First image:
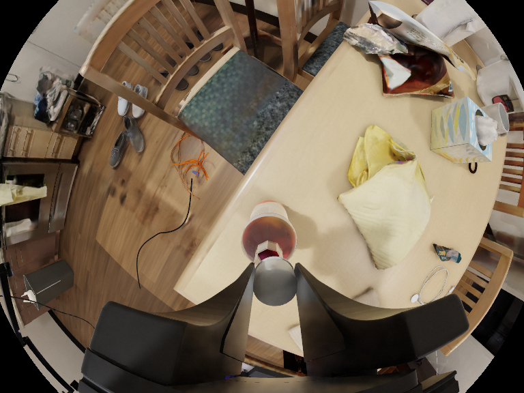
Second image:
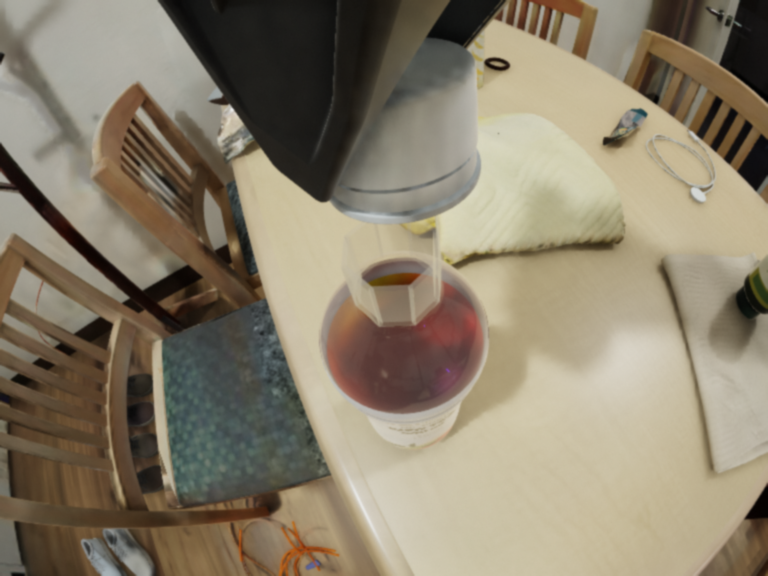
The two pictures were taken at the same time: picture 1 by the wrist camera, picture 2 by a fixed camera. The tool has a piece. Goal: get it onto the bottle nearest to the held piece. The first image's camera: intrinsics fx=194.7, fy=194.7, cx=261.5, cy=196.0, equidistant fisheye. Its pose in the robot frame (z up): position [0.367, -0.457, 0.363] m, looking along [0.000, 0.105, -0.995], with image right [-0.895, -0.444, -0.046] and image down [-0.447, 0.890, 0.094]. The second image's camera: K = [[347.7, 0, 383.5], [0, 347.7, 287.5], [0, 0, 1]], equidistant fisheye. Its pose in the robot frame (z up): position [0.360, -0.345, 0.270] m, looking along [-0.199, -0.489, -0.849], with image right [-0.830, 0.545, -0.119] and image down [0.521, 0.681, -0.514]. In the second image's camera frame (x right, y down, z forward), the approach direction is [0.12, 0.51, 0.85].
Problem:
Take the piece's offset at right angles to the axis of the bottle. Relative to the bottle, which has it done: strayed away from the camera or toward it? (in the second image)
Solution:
away
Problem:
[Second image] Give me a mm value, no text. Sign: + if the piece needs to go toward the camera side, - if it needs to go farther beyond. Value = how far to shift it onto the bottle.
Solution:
2.7
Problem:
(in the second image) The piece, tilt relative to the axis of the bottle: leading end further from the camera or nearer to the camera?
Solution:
Nearer
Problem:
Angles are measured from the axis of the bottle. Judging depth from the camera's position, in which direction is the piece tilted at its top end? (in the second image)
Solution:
Away from the camera's position
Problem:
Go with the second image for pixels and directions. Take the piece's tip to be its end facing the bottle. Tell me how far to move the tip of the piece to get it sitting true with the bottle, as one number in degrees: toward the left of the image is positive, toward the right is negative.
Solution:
3°
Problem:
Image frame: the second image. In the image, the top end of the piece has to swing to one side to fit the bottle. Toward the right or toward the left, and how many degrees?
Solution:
Toward the right, 3°
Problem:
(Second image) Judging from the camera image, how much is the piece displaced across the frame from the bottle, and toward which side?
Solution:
4.9 mm toward the right
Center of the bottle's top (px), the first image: (268, 260)
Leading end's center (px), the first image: (274, 274)
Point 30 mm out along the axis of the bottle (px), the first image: (267, 277)
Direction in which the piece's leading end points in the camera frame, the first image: [0.04, -0.02, 1.00]
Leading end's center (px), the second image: (401, 169)
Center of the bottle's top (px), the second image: (390, 247)
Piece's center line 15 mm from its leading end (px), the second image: (388, 104)
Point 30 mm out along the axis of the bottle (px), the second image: (372, 148)
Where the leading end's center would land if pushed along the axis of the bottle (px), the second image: (408, 236)
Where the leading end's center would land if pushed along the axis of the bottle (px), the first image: (274, 263)
